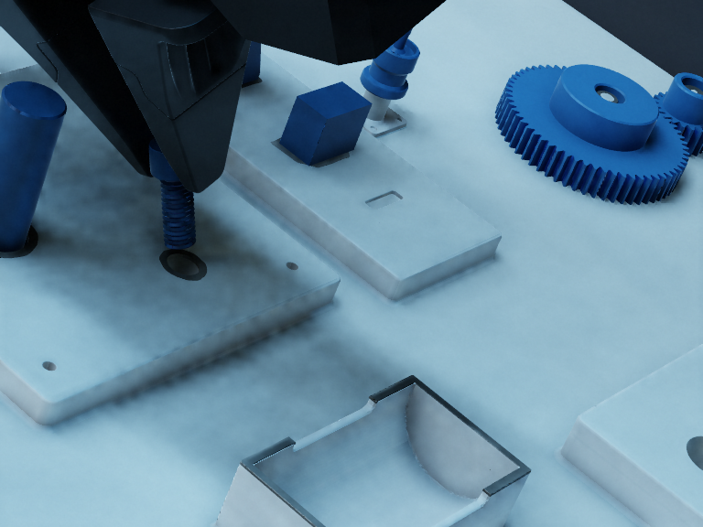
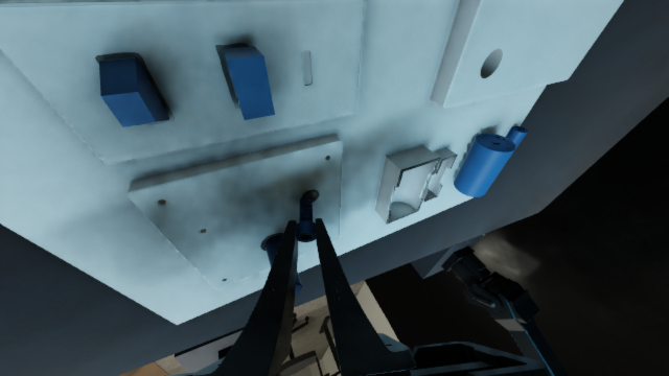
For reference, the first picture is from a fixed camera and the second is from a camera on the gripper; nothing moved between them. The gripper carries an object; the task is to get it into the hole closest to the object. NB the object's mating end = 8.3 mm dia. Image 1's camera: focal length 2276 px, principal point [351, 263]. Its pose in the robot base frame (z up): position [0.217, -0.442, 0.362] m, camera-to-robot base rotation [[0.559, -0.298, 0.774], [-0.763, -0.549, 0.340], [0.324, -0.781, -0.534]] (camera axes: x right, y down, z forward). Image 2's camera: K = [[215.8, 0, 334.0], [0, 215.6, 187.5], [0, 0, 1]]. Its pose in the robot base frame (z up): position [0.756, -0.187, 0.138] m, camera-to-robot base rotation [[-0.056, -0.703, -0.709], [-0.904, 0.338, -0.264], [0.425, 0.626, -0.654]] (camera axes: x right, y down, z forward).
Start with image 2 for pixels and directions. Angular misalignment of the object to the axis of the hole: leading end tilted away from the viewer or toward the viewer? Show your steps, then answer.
Leading end at [305, 199]
20 mm back along its center line: [306, 225]
If it were straight, that would be at [316, 221]
The difference has a component of 0.7 px away from the viewer
At about 0.95 px/mm, that's 0.7 / 0.95 = 0.7 mm
Its rear end leans asin(0.7 / 20) = 2° that way, so its leading end points toward the viewer
Final answer: Toward
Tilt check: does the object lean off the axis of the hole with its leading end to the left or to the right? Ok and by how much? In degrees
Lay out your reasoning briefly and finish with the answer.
Leading end at [305, 199]
20 mm back along its center line: [306, 225]
If it were straight, that would be at [316, 221]
The difference has a component of 11.6 px to the left
At about 1.64 px/mm, that's 11.6 / 1.64 = 7.1 mm
Its rear end leans asin(7.1 / 20) = 21° that way, so its leading end points to the right
Final answer: 21° right
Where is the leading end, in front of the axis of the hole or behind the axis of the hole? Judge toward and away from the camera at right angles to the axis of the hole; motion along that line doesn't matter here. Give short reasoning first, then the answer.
Image 2: leading end at [305, 199], hole at [310, 196]
Image 1: leading end at [180, 242], hole at [183, 264]
Let g be the gap along the axis, d the offset away from image 2's camera, and s the offset to the right in image 2
s ≈ -3.9 mm
In image 2 it looks 0.4 mm out along the axis: 0.74 g + 0.67 d + 0.01 s = 0.4
In image 1 it looks 5.0 mm out along the axis: 0.83 g - 0.53 d - 0.17 s = 5.0
Solving: g = 3.3 mm, d = -3.0 mm
Final answer: In front
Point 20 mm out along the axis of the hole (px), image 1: [206, 202]
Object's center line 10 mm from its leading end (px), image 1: [178, 207]
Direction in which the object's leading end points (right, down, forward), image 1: [0.02, 0.89, 0.46]
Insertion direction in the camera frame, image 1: [-0.32, 0.78, 0.53]
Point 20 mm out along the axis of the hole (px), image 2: [321, 216]
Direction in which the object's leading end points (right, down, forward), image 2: [-0.09, -0.77, 0.63]
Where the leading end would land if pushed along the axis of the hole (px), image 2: [304, 196]
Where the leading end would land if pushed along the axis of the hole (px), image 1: [176, 252]
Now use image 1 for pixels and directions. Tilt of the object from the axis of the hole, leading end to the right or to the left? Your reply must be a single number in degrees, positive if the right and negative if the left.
20
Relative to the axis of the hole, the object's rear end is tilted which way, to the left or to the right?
Left
